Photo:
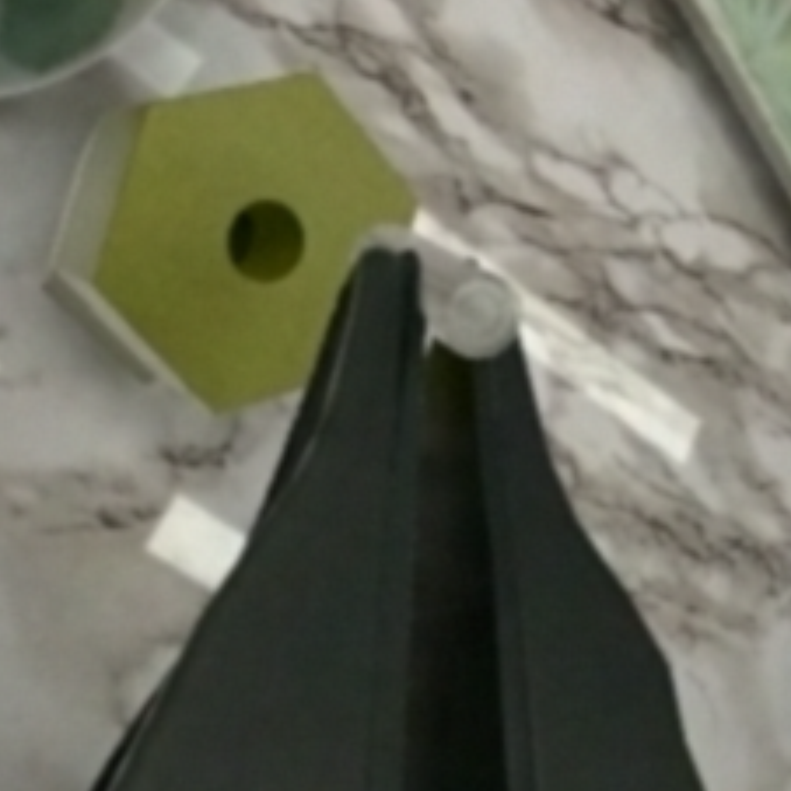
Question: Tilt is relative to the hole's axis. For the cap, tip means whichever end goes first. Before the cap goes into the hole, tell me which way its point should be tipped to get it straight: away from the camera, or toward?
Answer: Toward

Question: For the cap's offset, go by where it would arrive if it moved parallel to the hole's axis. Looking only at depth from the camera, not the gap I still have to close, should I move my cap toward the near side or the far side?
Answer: Toward the near side.

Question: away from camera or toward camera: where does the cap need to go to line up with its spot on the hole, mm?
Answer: toward camera, 5 mm

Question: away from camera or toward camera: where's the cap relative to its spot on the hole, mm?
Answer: away from camera, 5 mm

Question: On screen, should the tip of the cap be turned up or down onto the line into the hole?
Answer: down
